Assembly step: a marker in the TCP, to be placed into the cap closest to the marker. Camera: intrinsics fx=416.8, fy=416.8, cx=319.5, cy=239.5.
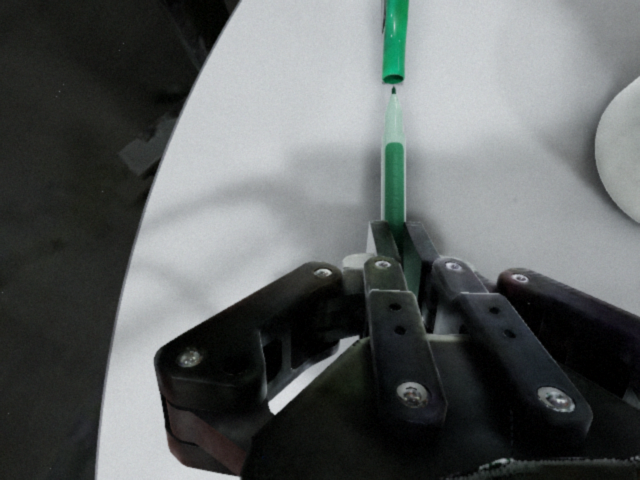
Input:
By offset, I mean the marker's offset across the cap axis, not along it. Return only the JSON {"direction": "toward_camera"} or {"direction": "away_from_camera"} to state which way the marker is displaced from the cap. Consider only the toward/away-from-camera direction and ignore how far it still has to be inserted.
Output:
{"direction": "toward_camera"}
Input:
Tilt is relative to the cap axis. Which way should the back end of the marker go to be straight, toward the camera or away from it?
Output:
Away from the camera, by 8.3°.
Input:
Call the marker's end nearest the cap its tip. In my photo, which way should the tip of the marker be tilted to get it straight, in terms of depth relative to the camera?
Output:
Toward the camera
